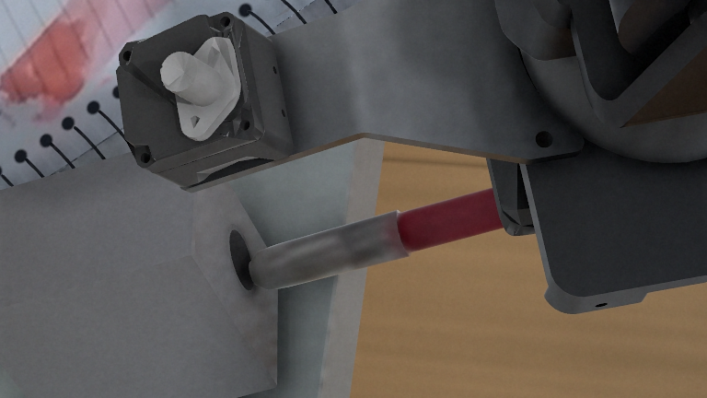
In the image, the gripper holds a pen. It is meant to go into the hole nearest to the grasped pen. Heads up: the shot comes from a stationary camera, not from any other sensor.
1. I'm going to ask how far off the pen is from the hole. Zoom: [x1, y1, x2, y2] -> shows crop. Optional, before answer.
[200, 170, 410, 380]
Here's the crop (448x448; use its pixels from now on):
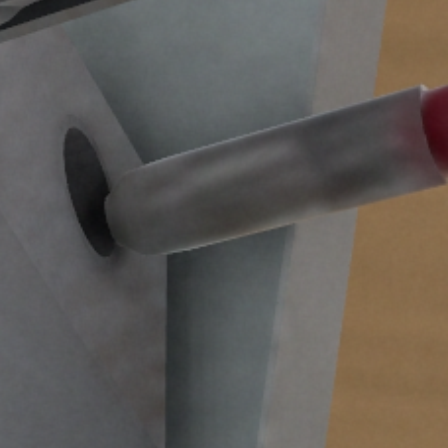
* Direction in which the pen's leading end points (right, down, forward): [-0.94, 0.26, 0.23]

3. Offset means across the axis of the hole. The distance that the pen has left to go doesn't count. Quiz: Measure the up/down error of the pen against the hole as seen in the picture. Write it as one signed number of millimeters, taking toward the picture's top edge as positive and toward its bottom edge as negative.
-4 mm
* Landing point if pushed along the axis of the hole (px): (104, 223)
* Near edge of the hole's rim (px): (70, 197)
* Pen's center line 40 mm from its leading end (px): (429, 135)
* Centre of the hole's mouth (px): (89, 192)

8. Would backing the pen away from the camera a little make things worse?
Yes

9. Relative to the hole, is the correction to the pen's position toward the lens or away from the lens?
Toward the lens
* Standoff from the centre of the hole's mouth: 1 mm

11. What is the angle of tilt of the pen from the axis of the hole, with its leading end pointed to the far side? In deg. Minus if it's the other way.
0
